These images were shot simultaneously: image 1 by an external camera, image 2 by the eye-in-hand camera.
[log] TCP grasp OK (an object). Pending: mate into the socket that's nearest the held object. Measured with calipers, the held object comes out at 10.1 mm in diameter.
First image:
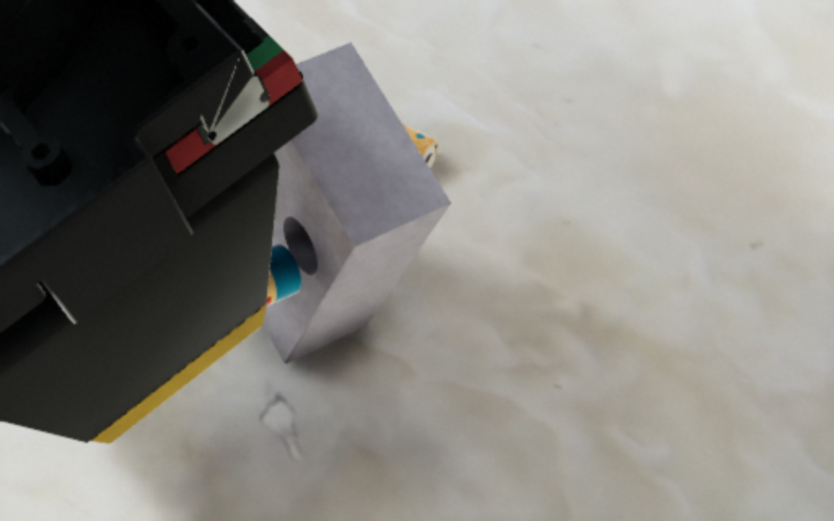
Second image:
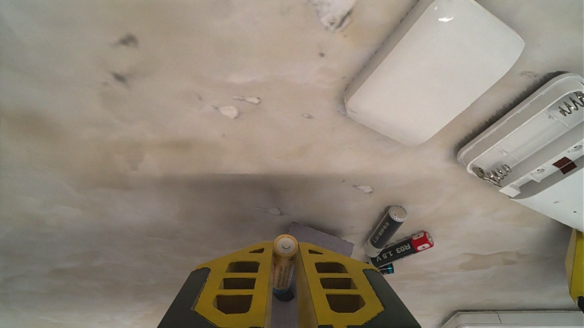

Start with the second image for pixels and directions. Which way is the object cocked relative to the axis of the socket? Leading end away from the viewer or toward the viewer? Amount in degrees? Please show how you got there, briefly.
Leading end at (279, 284)
30 mm back along its center line: (283, 258)
If it were straight, that would be at (283, 254)
The difference has a component of 3.7 px toward the viewer
At about 2.14 px/mm, that's 3.7 / 2.14 = 1.7 mm
Its tail end leans asin(1.7 / 30) = 3° that way, so its leading end points away from the viewer
Answer: away, 3 degrees
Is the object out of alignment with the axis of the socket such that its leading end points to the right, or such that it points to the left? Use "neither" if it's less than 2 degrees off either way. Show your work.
Leading end at (279, 284)
30 mm back along its center line: (283, 258)
If it were straight, that would be at (283, 254)
The difference has a component of 0.6 px to the right
At about 2.35 px/mm, that's 0.6 / 2.35 = 0.3 mm
Its tail end leans asin(0.3 / 30) = 1° that way, so its leading end points to the left
Answer: neither
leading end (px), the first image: (290, 267)
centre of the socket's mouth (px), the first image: (300, 246)
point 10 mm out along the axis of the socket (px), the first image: (255, 266)
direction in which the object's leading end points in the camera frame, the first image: [0.81, -0.34, 0.48]
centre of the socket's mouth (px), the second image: (284, 289)
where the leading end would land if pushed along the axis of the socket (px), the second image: (278, 287)
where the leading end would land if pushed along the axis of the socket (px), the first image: (308, 259)
